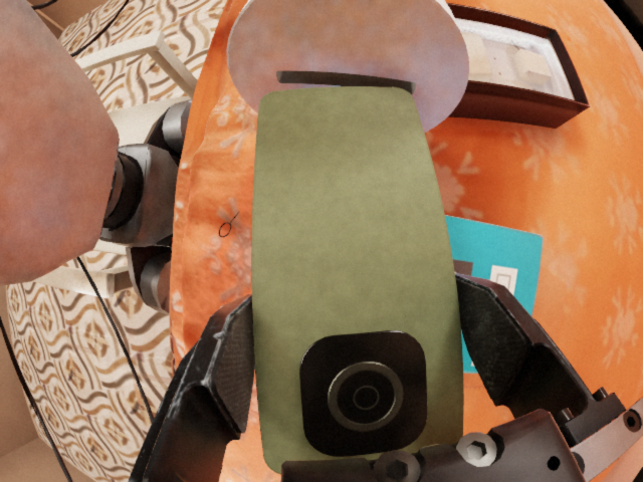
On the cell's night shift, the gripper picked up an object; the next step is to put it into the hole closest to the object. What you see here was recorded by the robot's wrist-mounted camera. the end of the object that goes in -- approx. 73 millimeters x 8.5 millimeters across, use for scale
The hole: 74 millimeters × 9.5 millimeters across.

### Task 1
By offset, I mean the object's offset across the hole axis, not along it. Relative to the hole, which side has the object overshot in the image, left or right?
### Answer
Left

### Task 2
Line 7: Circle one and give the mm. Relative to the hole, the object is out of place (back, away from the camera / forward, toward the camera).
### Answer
Forward, toward the camera, 4.4 mm

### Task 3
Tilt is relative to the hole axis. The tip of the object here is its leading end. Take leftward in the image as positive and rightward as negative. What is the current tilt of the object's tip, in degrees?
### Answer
10°

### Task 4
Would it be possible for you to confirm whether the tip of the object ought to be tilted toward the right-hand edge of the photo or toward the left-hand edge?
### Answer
It ought to be tilted toward the right-hand edge.
